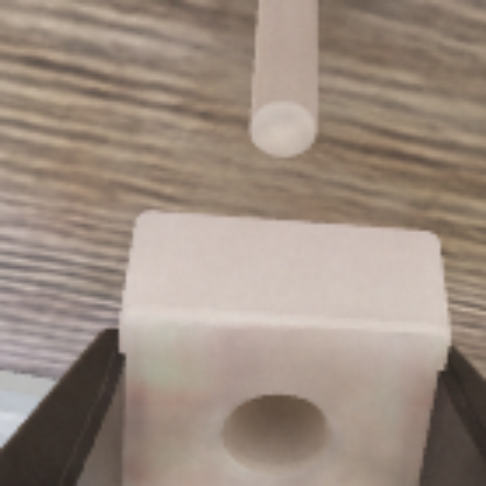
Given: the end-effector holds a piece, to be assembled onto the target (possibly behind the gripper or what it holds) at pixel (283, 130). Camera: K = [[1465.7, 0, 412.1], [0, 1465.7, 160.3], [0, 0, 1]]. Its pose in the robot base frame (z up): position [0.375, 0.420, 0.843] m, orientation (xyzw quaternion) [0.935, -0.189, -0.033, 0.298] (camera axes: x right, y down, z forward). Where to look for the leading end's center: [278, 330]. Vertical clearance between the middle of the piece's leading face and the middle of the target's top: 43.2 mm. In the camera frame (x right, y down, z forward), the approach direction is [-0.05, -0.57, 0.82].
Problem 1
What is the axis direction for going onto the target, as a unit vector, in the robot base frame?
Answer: [0.00, 0.00, -1.00]
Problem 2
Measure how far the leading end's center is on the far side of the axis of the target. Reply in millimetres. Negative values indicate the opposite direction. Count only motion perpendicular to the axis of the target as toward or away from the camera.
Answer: -3.8
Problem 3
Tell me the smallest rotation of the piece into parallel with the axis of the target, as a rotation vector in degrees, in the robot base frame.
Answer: [1, -1, 0]
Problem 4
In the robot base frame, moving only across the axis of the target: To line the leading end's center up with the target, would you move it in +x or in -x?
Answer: -x
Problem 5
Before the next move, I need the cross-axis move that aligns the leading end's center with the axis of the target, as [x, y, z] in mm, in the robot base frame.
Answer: [-2.0, -3.2, 0.0]
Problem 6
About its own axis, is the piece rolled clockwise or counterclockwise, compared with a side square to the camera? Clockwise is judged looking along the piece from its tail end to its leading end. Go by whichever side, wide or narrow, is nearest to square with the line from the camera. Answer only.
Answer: clockwise
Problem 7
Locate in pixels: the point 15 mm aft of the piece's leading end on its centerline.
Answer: [275, 433]
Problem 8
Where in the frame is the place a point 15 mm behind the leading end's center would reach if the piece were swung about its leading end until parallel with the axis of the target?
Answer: [275, 435]
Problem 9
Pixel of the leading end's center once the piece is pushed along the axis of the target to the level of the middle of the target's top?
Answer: [287, 106]
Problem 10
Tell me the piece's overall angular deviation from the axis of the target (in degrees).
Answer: 1°
